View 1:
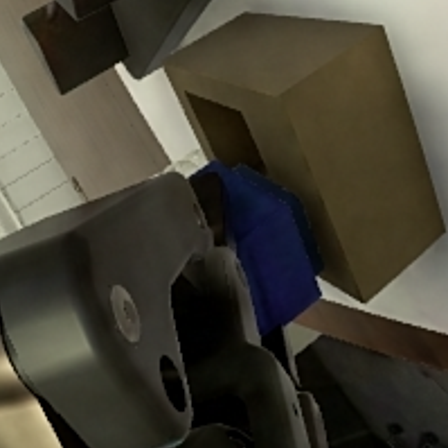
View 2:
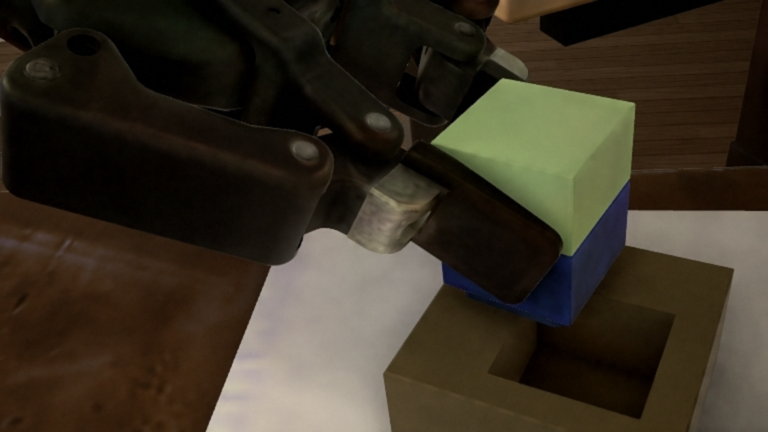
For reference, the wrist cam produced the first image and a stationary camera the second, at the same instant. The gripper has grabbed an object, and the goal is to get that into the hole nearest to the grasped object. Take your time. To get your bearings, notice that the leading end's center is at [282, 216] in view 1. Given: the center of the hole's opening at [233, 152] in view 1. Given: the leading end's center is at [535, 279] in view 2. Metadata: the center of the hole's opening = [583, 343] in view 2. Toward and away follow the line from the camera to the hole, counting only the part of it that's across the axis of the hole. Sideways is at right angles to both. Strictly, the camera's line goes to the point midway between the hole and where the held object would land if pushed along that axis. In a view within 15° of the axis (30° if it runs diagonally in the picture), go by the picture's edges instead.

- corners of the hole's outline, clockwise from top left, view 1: [183, 90], [241, 111], [288, 217], [227, 183]
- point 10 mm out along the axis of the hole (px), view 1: [203, 172]
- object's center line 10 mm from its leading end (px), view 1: [252, 239]
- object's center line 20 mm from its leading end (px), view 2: [534, 211]
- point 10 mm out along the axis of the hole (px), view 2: [585, 309]
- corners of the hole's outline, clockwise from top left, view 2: [537, 280], [676, 314], [640, 419], [486, 373]
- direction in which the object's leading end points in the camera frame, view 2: [0.11, 0.81, 0.58]
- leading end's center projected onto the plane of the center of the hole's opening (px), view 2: [535, 283]
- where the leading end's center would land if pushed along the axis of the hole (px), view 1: [286, 213]

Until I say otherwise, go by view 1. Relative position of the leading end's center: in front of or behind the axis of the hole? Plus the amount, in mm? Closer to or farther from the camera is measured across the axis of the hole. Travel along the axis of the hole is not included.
in front, 6.3 mm

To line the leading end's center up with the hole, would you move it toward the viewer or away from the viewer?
away

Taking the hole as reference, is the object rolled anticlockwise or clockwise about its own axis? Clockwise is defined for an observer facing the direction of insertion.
clockwise

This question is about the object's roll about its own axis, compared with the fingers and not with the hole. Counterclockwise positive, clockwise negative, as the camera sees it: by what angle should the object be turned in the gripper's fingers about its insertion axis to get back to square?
7°

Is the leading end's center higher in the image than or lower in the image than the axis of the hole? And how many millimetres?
lower, 21.1 mm

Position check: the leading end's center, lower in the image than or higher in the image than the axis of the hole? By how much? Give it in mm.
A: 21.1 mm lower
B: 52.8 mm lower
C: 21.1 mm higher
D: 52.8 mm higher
A
